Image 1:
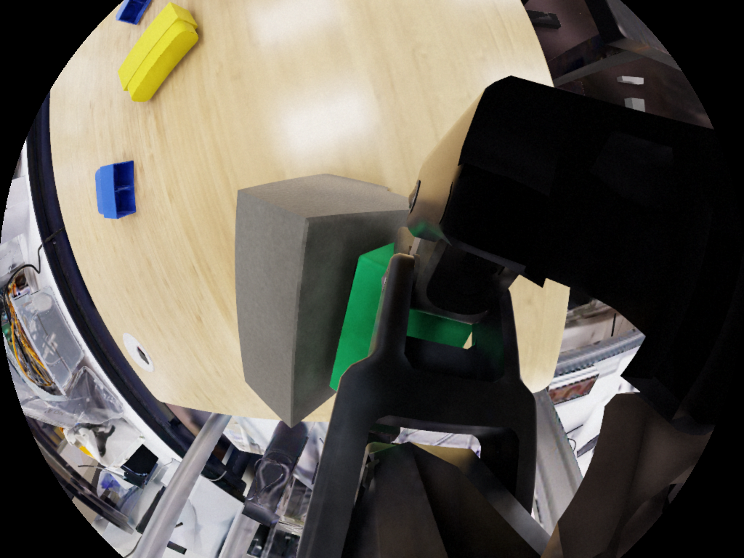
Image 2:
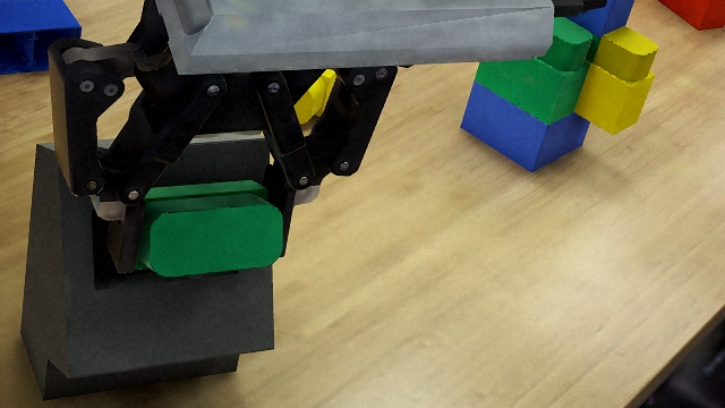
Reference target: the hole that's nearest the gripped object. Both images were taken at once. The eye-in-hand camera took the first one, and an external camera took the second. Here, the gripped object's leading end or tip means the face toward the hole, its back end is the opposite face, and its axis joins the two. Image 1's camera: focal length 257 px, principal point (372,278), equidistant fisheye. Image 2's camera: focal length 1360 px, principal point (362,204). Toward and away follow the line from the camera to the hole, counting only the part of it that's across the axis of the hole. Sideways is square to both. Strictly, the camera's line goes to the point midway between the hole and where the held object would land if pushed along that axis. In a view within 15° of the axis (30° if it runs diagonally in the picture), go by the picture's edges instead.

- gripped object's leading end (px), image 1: (362,317)
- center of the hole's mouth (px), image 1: (365,319)
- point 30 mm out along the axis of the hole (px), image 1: (421,352)
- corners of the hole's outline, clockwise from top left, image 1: (356,261), (403,245), (370,353), (330,386)
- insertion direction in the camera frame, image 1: [-0.80, -0.42, 0.43]
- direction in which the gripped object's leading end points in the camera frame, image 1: [-0.84, -0.41, 0.36]
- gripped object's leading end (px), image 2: (187,218)
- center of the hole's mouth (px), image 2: (166,242)
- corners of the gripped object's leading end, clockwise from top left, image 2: (118,190), (253,179), (252,245), (119,259)
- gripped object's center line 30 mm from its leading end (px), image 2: (210,234)
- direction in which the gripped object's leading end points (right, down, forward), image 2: [-0.44, -0.22, 0.87]
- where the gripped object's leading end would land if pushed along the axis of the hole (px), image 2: (184,217)
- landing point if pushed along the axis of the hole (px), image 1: (354,312)
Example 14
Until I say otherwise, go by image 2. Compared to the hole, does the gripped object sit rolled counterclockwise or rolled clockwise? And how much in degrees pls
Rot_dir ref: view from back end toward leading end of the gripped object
clockwise, 0.2°
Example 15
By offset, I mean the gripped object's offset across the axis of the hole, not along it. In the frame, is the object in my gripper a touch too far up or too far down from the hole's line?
up
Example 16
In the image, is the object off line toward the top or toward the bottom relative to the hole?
Toward the top
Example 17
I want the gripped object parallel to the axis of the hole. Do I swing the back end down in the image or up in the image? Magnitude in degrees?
up, 4.3°
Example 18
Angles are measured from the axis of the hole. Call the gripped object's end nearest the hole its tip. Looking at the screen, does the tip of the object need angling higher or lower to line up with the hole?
Lower
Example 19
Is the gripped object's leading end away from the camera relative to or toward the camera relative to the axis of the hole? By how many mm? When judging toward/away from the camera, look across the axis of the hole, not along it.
away, 2.3 mm
